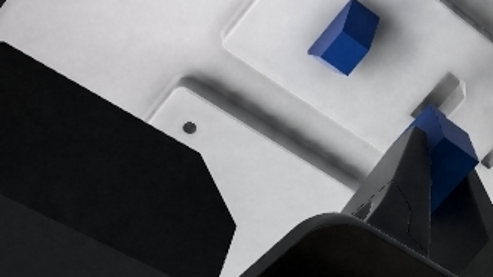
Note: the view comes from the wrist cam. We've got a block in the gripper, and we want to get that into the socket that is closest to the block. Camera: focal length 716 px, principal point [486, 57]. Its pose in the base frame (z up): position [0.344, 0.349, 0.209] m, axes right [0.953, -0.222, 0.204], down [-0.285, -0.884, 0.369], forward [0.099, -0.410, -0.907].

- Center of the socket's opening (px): [441, 102]
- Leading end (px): [421, 132]
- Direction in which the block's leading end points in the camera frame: [-0.22, -0.38, 0.90]
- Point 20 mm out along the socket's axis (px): [451, 131]
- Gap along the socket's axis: 19.5 mm
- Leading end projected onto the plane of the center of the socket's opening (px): [413, 102]

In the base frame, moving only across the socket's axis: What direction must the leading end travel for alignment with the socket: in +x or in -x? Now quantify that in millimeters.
8.3 mm +x

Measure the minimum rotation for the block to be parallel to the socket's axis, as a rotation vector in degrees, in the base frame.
[-1, -1, 0]

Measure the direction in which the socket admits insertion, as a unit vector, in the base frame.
[0.00, 0.00, -1.00]

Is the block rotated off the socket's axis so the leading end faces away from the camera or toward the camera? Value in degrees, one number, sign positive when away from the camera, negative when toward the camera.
-1

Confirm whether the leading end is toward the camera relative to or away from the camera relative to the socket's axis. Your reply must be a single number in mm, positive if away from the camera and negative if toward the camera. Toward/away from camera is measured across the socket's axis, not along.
-2.6

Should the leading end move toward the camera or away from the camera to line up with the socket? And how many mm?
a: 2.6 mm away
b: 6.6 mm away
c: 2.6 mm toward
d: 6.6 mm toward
a

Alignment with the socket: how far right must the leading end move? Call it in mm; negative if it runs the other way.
+8.3

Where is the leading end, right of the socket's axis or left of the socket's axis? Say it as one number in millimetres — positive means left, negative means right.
+8.3

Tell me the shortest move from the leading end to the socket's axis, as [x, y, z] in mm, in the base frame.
[8.3, -2.5, 0.0]
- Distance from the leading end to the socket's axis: 8.7 mm
